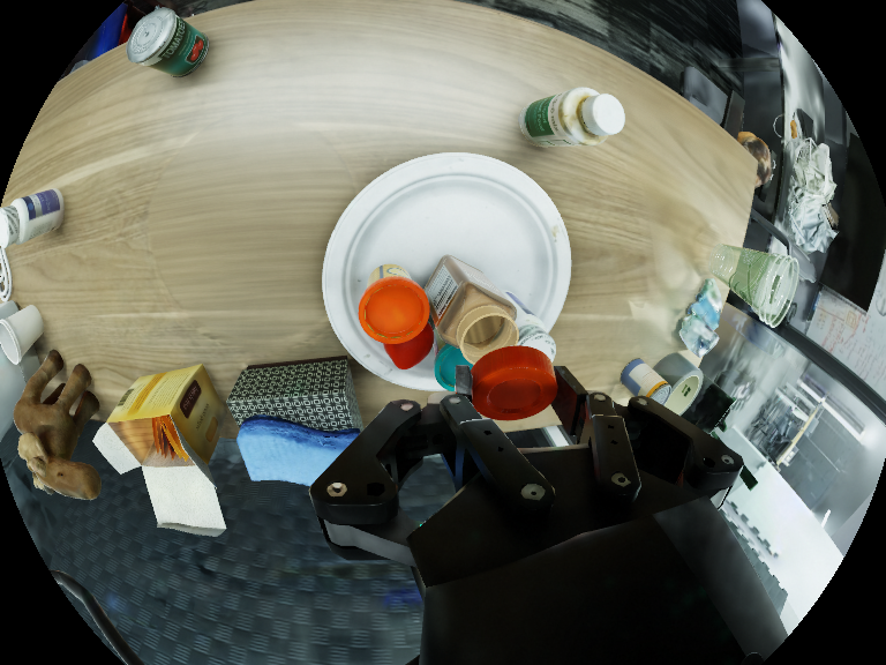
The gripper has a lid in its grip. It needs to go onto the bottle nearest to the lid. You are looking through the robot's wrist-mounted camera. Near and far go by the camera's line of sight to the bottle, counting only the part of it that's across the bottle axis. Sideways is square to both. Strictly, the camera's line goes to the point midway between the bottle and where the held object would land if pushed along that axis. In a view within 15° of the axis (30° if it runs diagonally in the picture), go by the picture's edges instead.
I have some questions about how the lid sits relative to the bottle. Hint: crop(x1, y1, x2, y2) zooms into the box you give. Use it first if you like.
crop(400, 230, 570, 400)
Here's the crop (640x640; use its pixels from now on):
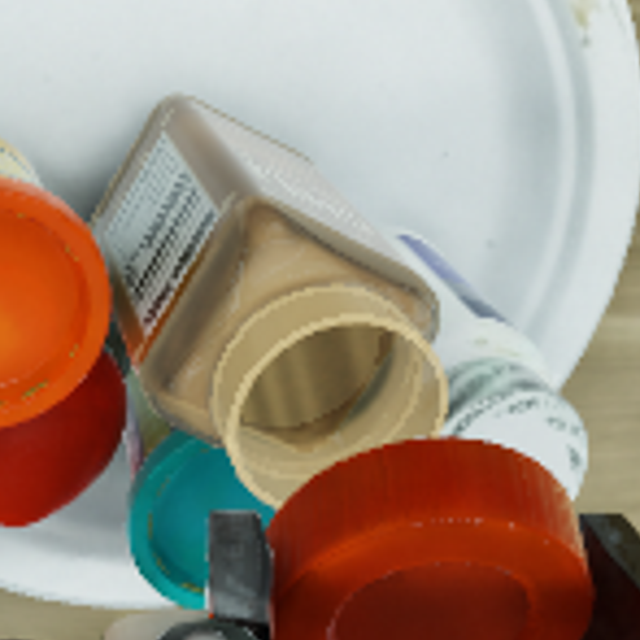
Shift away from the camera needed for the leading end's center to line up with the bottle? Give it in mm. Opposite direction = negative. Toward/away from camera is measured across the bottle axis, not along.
-2
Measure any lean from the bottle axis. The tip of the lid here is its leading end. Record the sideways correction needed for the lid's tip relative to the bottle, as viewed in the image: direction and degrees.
Left, 17°
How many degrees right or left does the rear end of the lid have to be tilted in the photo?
17° right.
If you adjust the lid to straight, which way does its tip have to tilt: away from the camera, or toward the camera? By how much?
Away from the camera, 4 degrees
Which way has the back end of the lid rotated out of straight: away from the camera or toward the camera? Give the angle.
Away from the camera, 4°
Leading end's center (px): (419, 551)
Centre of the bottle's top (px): (340, 419)
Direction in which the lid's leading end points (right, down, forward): [0.01, -0.65, 0.76]
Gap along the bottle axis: 33 mm
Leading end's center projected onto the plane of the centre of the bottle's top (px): (343, 431)
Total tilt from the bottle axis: 17°
